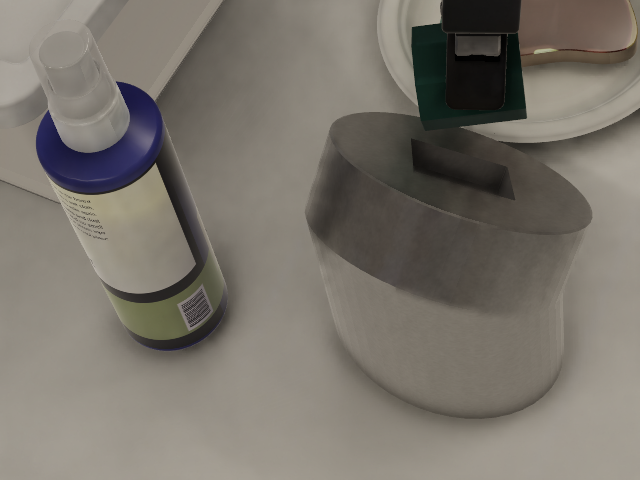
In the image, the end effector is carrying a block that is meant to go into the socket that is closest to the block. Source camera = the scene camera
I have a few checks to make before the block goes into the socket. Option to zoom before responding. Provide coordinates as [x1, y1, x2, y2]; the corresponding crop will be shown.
[350, 20, 580, 250]
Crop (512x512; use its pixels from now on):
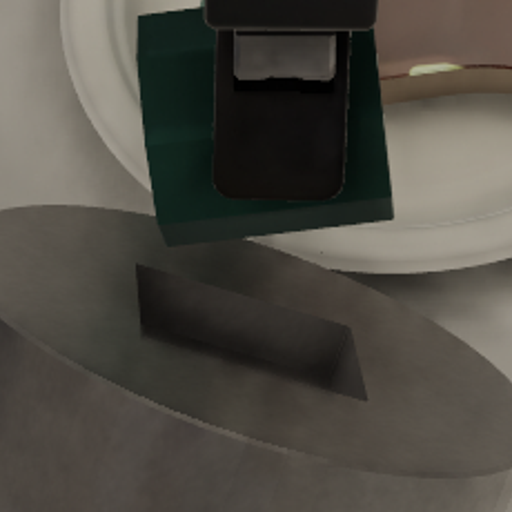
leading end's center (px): (278, 211)
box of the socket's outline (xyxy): [135, 263, 368, 402]
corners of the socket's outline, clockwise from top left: (135, 263), (350, 326), (368, 402), (141, 335)
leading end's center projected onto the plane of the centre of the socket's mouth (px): (239, 322)

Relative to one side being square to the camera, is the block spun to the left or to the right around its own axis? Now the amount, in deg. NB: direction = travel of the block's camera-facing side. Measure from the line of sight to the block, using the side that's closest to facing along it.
left, 2 deg

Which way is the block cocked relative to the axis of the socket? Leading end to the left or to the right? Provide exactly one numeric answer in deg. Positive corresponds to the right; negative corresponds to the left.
23

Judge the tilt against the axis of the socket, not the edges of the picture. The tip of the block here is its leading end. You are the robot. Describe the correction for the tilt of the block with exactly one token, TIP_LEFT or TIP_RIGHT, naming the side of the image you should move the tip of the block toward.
TIP_LEFT

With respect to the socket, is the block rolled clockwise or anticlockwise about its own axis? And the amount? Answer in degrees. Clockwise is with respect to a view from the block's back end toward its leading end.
clockwise, 1 deg

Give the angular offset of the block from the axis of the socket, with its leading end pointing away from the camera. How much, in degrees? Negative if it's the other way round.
17

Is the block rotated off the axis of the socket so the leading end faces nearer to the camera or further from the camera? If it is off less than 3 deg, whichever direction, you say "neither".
further

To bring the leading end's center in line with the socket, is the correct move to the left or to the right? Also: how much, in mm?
right, 2 mm

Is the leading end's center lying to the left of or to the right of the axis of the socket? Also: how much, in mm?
left, 2 mm
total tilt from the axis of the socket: 29 deg
